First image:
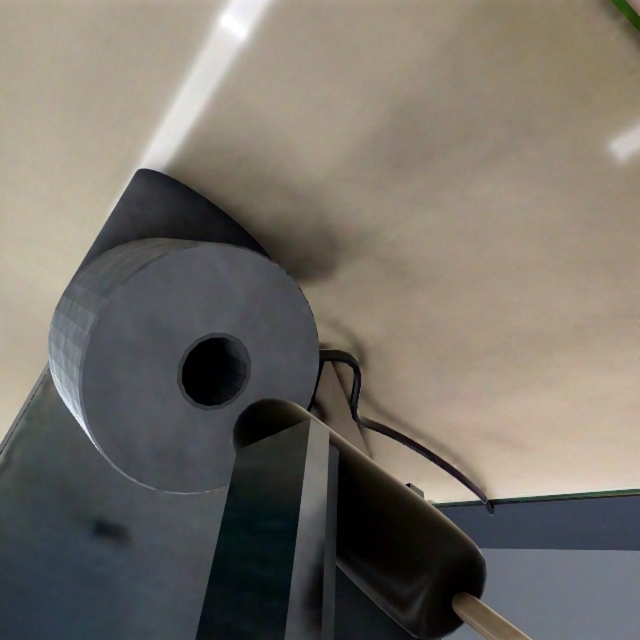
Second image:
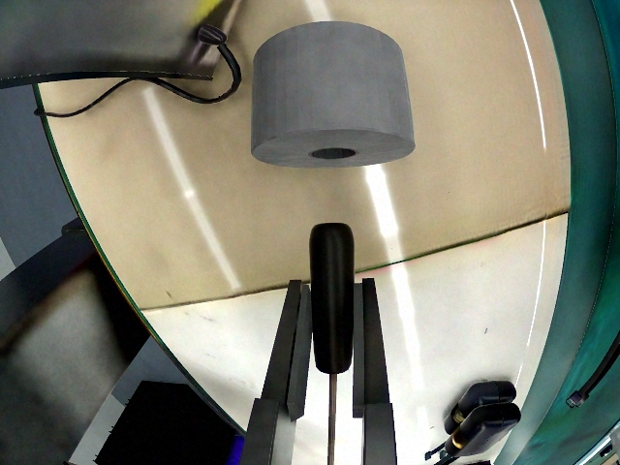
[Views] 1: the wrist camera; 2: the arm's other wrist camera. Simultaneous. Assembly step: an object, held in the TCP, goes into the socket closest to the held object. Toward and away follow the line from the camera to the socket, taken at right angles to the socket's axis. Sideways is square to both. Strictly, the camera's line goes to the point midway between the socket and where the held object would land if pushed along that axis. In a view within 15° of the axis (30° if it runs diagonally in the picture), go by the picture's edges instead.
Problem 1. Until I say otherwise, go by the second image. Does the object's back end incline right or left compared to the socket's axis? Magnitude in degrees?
0 degrees
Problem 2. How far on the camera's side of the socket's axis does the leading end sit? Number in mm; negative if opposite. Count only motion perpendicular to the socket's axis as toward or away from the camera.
5.2
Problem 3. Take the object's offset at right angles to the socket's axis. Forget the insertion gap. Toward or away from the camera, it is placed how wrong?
Too much toward the camera
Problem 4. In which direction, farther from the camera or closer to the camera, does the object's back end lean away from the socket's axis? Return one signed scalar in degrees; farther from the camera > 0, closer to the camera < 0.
-5
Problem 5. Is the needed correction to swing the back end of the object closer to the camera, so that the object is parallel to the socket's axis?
no
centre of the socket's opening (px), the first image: (215, 371)
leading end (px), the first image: (260, 427)
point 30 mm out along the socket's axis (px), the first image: (280, 407)
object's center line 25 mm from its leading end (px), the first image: (327, 486)
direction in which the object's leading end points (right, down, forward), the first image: [-0.52, -0.22, 0.83]
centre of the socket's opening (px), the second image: (333, 153)
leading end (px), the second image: (331, 223)
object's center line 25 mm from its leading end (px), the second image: (332, 295)
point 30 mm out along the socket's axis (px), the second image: (336, 234)
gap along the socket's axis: 25.7 mm
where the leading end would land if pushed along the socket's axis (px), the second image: (328, 150)
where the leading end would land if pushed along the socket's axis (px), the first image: (207, 393)
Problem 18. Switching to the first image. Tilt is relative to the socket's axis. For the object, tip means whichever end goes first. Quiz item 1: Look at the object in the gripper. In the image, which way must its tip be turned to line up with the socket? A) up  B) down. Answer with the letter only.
B
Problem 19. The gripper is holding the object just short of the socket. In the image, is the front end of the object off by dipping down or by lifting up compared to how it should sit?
up
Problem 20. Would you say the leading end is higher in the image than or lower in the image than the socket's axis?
lower
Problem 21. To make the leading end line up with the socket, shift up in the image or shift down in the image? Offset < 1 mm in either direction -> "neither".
up
